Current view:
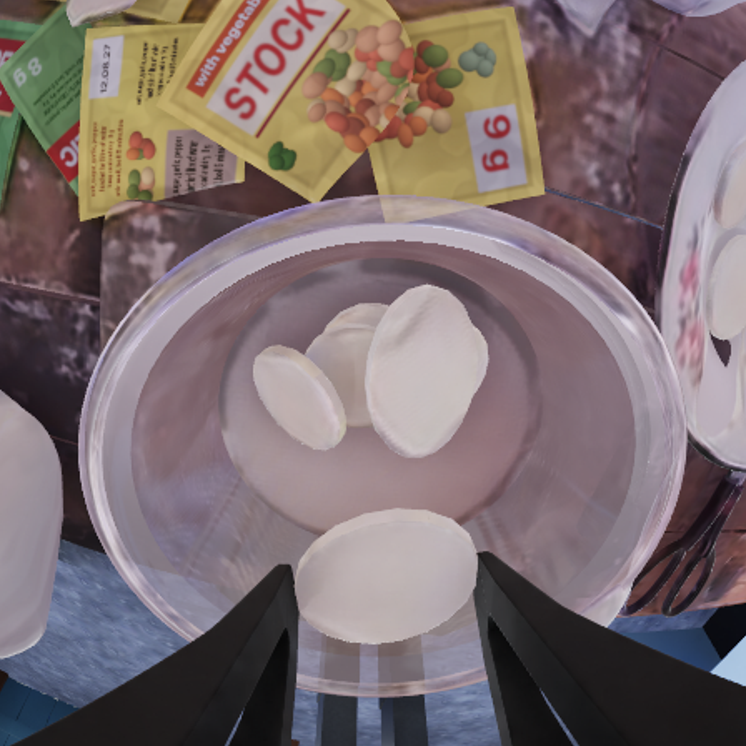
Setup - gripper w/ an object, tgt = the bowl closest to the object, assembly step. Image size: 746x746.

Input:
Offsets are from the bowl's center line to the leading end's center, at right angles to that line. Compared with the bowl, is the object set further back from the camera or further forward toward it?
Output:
Further forward

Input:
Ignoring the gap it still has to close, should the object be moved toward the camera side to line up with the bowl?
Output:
No

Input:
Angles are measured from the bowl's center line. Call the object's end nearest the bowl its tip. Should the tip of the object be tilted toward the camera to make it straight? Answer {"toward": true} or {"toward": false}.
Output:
{"toward": true}

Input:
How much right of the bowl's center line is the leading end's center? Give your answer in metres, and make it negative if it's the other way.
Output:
-0.0015

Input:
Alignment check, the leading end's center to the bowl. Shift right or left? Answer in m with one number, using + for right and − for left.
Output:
0.0015

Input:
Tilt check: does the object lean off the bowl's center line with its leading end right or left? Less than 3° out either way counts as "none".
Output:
none
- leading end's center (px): (384, 575)
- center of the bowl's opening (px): (389, 544)
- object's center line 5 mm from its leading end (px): (385, 590)
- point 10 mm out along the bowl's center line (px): (390, 570)
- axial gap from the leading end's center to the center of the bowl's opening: 0.0197 m
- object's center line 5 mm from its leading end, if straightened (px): (385, 591)
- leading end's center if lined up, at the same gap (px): (392, 598)
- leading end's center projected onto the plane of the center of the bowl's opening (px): (382, 521)
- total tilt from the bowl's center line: 4°
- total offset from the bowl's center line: 0.0089 m
